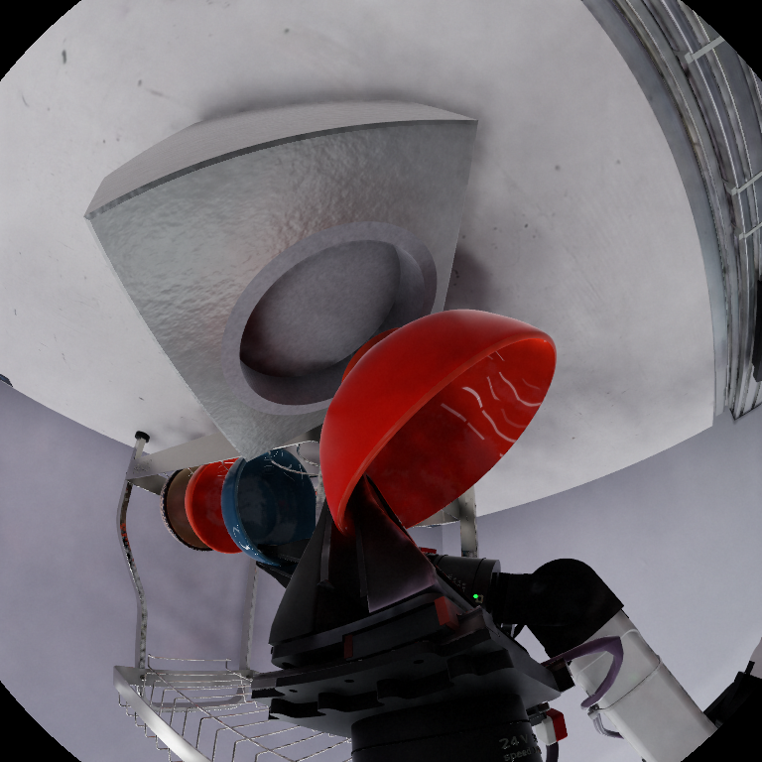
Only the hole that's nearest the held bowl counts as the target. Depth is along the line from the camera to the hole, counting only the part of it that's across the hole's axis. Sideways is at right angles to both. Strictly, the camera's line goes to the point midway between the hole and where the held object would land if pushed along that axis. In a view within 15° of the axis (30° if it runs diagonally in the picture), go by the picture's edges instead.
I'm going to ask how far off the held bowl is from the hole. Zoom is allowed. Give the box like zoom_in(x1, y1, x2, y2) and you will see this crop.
zoom_in(190, 160, 570, 540)
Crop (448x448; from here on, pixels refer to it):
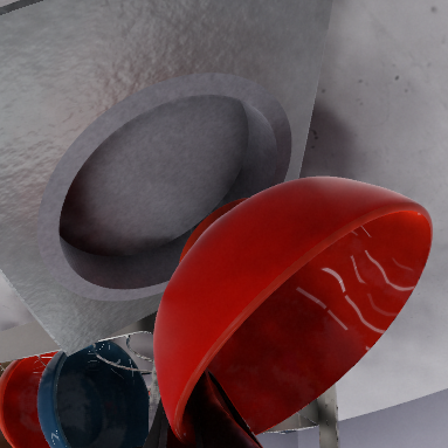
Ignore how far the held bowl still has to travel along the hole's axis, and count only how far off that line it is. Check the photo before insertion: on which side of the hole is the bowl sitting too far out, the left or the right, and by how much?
The right, 6.0 mm
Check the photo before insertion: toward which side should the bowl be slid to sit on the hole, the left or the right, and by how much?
The left, 6.0 mm
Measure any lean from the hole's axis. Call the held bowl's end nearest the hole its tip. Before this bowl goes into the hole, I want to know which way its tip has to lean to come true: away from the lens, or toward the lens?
Toward the lens
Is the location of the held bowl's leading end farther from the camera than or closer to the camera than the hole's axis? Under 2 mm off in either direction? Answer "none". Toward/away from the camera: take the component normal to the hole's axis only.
Farther
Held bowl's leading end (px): x=230, y=248
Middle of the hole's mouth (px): x=178, y=206
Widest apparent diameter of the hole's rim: 244 px
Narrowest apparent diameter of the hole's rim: 158 px
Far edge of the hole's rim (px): x=217, y=253
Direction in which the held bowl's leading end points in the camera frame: [-0.54, -0.60, 0.59]
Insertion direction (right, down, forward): [-0.53, -0.70, 0.47]
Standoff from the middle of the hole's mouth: 7.7 mm
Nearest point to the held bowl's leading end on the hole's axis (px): x=189, y=220
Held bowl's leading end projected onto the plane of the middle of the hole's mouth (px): x=220, y=235
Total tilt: 9°
